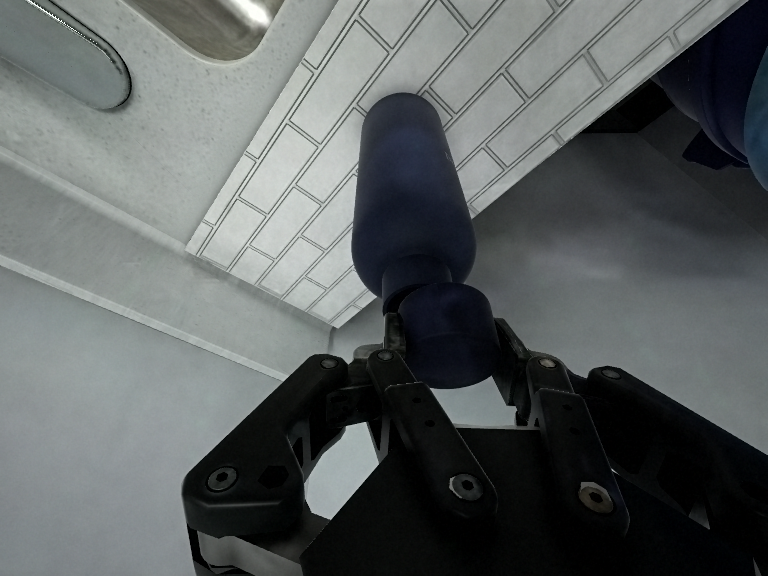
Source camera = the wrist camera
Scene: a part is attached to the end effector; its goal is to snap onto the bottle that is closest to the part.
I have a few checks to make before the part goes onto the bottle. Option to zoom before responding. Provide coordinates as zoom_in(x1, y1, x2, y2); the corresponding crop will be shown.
zoom_in(360, 180, 570, 390)
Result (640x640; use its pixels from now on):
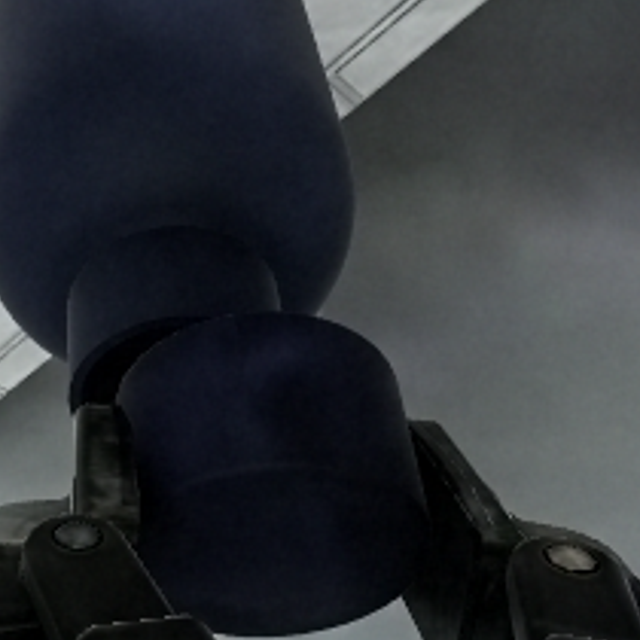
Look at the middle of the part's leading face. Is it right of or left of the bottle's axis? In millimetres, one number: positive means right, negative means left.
11.0
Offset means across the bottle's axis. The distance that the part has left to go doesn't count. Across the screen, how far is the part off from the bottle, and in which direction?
11.0 mm to the right
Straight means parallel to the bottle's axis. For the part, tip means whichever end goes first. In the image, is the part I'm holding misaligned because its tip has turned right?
Yes
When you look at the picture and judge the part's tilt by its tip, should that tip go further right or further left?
The tip should go further left.
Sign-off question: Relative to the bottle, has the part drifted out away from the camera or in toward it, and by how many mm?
In toward the camera, 5.6 mm
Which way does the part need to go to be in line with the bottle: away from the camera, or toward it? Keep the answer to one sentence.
It needs to go away from the camera.
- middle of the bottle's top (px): (181, 397)
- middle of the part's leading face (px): (254, 406)
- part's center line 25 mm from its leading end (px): (270, 547)
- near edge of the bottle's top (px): (168, 316)
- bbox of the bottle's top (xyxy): [69, 317, 295, 467]
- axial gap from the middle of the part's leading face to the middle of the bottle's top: 8.5 mm
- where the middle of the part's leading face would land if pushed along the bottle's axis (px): (247, 365)
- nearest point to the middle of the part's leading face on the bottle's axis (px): (185, 438)
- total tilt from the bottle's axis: 2 degrees
